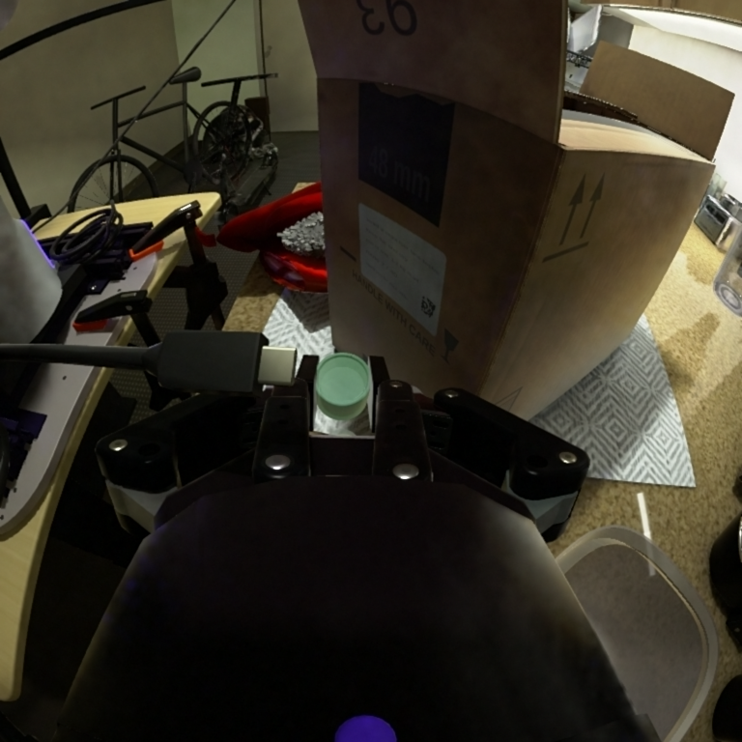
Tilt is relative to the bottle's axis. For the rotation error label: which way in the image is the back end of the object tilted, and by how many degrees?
Right, 2°
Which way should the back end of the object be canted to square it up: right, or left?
It should be canted left.
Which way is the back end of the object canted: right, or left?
It's canted right.
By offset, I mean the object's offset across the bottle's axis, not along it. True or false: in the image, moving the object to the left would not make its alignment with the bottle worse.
True
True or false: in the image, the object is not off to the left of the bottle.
True
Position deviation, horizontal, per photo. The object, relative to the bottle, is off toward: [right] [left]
Right
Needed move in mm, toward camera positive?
8.3 mm
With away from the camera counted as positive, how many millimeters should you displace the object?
-8.3 mm
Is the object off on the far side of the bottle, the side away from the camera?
Yes
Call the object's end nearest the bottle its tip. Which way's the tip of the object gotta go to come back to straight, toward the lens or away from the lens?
Toward
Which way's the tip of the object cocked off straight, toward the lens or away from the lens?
Away
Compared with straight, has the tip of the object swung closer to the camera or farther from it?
farther
